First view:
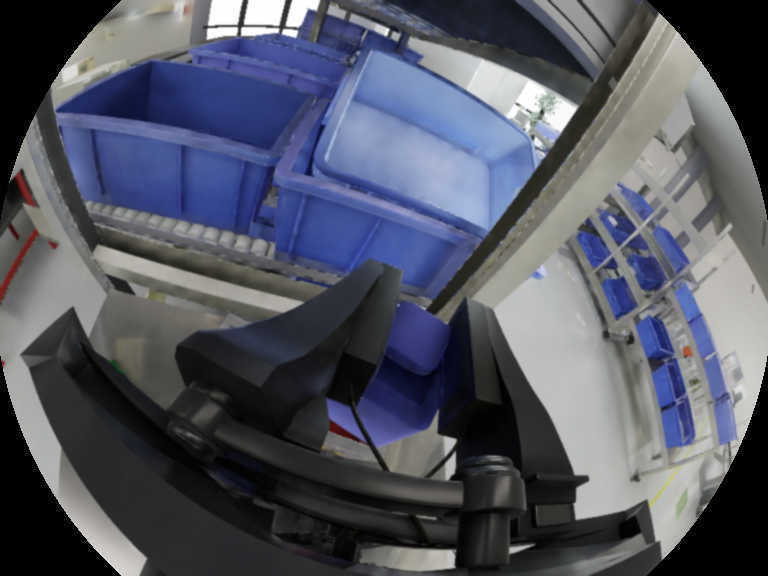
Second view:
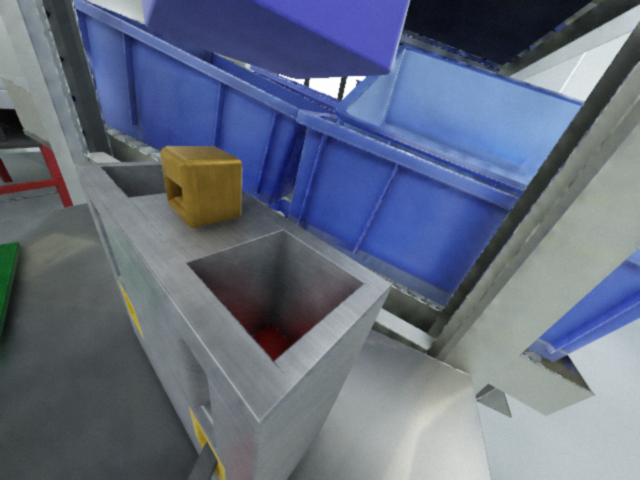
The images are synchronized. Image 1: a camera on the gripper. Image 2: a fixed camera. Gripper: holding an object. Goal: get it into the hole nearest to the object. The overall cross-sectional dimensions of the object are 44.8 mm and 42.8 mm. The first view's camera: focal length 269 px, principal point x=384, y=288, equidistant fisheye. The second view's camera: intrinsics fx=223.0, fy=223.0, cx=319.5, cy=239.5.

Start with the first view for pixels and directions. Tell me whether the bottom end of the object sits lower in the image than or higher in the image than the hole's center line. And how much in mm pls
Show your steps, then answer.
Leading end at x=364, y=401, hole at x=358, y=414
Gap along the axis ≈ 63.3 mm
Pushed straight in, it lands at x=345, y=414
Its miss has a component of 1.7 px down in the image
Scale that way ≈ 1.17 px/mm
Offset = 1.7 / 1.17 = 1.5 mm
Final answer: Lower, 1.5 mm
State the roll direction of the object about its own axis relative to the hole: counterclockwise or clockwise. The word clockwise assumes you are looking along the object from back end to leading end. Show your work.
Across its leading end, its midline runs from x=333, y=380 to x=395, y=421
Matched to the hole, that would run from x=329, y=387 to x=399, y=413
So it's rolled about 14° clockwise
Final answer: Clockwise
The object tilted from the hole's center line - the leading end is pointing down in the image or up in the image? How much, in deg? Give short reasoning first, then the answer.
Leading end at x=364, y=401
50 mm back along its center line: x=387, y=372
If it were straight, that would be at x=393, y=380
The difference has a component of 7.3 px up in the image
At about 2.17 px/mm, that's 7.3 / 2.17 = 3.4 mm
Its back end leans asin(3.4 / 50) = 4° that way, so its leading end points down in the image
Final answer: Down, 4°
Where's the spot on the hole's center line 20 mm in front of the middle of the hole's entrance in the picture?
x=364, y=410
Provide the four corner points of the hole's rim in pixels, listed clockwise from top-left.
x=341, y=379, x=392, y=399, x=376, y=448, x=321, y=428
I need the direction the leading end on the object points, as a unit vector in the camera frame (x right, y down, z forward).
[-0.26, 0.61, 0.75]
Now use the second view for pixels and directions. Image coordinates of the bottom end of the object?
x=265, y=51
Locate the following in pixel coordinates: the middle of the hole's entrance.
x=280, y=273
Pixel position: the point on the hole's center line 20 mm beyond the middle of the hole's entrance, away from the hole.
x=286, y=226
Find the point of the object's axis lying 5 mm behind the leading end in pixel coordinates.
x=267, y=23
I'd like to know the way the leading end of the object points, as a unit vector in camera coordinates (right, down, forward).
[-0.18, 0.88, 0.44]
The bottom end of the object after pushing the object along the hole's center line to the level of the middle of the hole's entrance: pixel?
x=253, y=264
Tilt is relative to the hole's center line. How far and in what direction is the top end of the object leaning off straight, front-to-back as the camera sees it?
5° away from the camera
